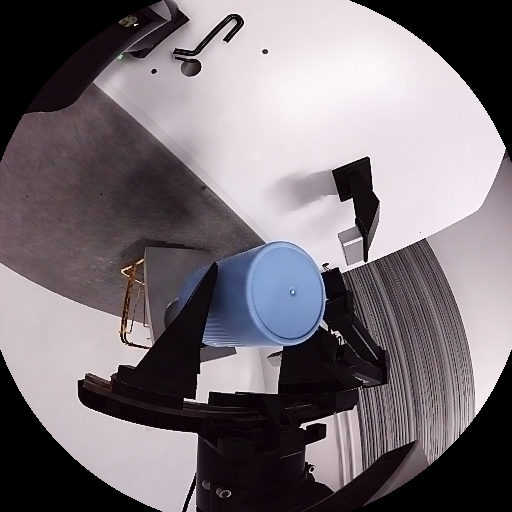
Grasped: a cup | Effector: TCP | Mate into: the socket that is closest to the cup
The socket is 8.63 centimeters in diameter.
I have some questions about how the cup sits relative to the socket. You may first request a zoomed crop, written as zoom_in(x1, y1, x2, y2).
zoom_in(100, 160, 340, 400)
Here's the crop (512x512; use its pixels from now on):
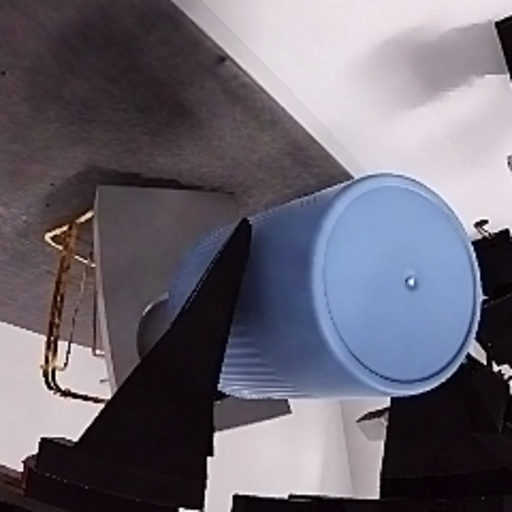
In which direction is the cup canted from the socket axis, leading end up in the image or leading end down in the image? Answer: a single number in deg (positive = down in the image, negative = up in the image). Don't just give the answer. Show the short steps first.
Leading end at [256, 309]
50 mm back along its center line: [304, 300]
If it were straight, that would be at [311, 267]
The difference has a component of 32.2 px down in the image
At about 2.42 px/mm, that's 32.2 / 2.42 = 13.3 mm
Its tail end leans asin(13.3 / 50) = 15° that way, so its leading end points up in the image
So: -15
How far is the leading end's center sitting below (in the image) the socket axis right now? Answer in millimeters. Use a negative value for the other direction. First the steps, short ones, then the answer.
Leading end at [256, 309], socket at [196, 344]
Gap along the axis ≈ 107.9 mm
Pushed straight in, it lands at [193, 355]
Its miss has a component of 11.6 px down in the image
Scale that way ≈ 1.35 px/mm
Offset = 11.6 / 1.35 = 8.6 mm
So: 8.6
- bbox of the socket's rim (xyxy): [137, 287, 252, 404]
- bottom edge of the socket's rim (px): [189, 403]
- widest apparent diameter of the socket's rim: 122 px
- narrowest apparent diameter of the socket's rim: 109 px
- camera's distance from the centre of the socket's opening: 29.2 cm
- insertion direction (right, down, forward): [-0.56, 0.51, 0.65]
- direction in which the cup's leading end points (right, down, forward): [-0.52, 0.29, 0.80]
